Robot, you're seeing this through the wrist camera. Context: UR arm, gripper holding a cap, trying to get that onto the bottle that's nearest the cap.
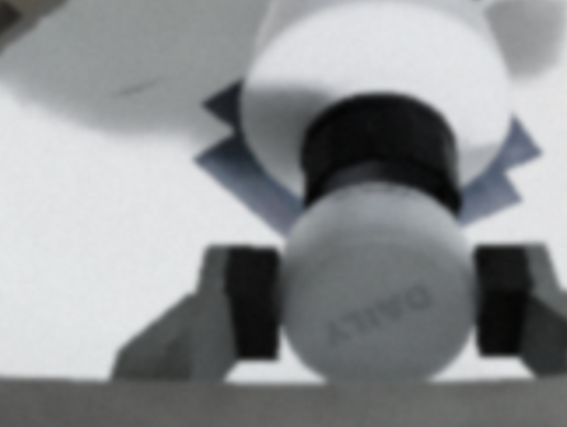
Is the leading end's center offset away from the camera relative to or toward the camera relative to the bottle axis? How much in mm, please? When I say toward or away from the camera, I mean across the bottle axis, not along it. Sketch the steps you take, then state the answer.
Leading end at (376, 271), bottle at (382, 212)
Gap along the axis ≈ 12.4 mm
Pushed straight on, it lands at (374, 226)
Its miss has a component of 13.8 px away from the camera
Scale that way ≈ 3.08 px/mm
Offset = 13.8 / 3.08 = 4.5 mm
Answer: Away, 4.5 mm
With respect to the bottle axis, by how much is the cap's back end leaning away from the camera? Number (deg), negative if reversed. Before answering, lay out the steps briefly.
If it were straight, the cap would be seen about 52° from end-on
It's seen about 29° from end-on
Its back end leans 52 - 29 = 23° toward the camera, so its leading end points away from the camera
Answer: -23
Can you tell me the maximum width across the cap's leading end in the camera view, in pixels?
192 px
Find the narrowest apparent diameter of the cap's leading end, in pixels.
168 px
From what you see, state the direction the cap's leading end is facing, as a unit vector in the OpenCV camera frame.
[-0.06, -0.42, 0.91]
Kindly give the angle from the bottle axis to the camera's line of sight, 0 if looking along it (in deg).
48 degrees
